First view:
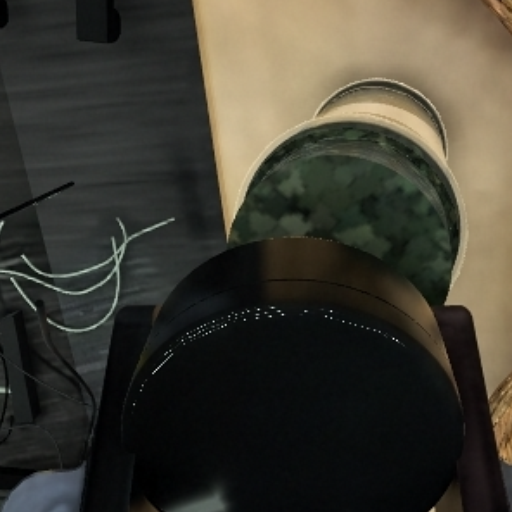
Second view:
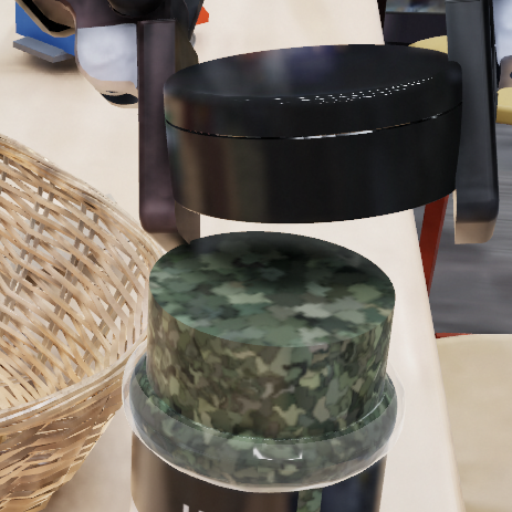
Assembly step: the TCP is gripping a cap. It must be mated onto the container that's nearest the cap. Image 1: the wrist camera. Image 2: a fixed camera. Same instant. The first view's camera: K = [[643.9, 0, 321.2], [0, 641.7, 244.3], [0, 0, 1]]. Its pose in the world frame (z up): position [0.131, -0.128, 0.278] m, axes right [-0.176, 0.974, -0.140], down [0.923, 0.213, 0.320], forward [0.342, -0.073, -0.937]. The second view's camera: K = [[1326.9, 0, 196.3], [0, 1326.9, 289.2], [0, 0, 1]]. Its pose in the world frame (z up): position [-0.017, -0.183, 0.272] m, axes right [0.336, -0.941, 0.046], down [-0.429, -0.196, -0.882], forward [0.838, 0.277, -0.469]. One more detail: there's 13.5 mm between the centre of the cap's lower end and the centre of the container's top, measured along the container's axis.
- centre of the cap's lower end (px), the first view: [296, 366]
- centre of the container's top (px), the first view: [336, 266]
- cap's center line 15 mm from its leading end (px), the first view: [294, 428]
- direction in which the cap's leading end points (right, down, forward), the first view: [-0.01, -0.45, 0.90]
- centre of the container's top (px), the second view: [271, 284]
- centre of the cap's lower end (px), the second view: [316, 182]
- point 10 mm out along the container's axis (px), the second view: [276, 230]
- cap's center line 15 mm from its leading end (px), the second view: [311, 95]
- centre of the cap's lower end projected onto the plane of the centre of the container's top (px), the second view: [309, 253]
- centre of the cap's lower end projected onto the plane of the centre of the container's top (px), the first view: [309, 331]
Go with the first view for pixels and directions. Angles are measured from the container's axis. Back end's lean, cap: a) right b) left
a
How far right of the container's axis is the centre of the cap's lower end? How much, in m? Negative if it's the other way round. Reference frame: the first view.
-0.001
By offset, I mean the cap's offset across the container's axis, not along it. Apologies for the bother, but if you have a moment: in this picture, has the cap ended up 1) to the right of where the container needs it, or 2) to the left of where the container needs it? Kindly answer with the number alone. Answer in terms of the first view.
2
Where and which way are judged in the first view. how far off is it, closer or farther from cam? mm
farther, 14 mm
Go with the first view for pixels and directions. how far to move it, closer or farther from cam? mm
closer, 14 mm
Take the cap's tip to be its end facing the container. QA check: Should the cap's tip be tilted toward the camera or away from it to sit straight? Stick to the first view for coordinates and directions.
The tip should be tilted 5° away from the camera.
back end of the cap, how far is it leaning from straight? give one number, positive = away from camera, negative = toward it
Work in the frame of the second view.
+8°
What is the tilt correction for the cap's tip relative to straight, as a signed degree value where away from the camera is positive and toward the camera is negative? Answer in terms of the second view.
+8°
